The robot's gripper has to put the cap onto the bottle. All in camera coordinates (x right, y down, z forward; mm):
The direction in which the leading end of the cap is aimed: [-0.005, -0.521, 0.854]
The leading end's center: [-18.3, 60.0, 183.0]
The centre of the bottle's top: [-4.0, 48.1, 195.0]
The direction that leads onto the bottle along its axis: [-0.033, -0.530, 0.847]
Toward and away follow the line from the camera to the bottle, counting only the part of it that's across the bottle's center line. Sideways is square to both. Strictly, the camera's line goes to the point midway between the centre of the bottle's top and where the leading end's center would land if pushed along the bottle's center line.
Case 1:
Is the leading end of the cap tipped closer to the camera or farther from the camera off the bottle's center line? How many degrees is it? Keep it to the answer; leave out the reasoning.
1 degree farther
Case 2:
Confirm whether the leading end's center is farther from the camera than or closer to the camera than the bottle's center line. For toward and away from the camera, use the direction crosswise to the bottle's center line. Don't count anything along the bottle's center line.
farther
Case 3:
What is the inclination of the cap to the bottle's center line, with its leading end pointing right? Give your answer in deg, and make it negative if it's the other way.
2
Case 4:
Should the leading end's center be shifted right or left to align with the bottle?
right
